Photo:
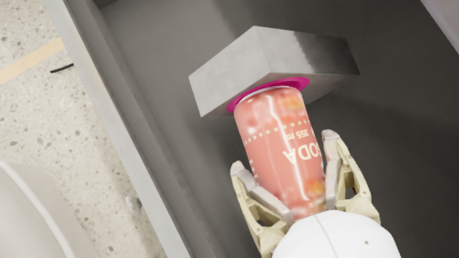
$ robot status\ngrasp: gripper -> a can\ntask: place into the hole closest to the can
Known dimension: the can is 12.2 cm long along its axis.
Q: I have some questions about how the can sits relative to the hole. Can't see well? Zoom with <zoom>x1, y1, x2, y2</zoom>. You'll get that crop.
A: <zoom>160, 30, 360, 230</zoom>
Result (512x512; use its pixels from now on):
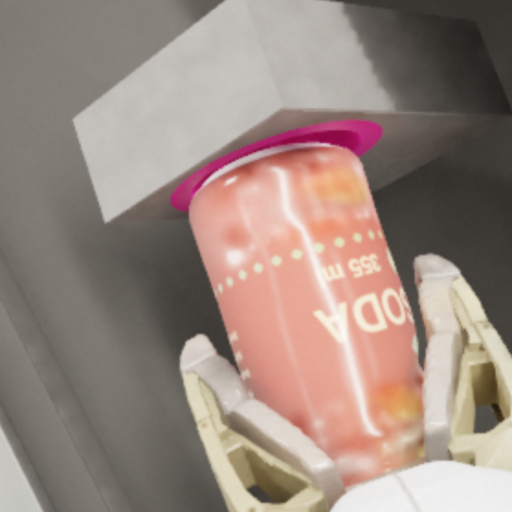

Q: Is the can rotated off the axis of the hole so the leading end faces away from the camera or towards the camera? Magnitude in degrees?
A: 0°
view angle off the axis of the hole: 75°
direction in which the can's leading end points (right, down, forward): [-0.30, -0.93, 0.22]

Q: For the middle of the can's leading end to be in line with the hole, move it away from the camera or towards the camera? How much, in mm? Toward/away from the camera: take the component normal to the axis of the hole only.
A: Hard to tell from this view: probably between 3.0 mm towards and 9.0 mm away. A closer look or another angle would help.
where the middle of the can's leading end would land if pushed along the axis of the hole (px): [266, 167]

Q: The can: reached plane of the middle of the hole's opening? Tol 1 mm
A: yes

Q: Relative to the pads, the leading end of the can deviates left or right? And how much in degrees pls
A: right, 1°
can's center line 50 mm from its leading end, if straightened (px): [311, 293]
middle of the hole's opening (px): [276, 168]
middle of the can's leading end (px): [266, 167]
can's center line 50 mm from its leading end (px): [310, 294]
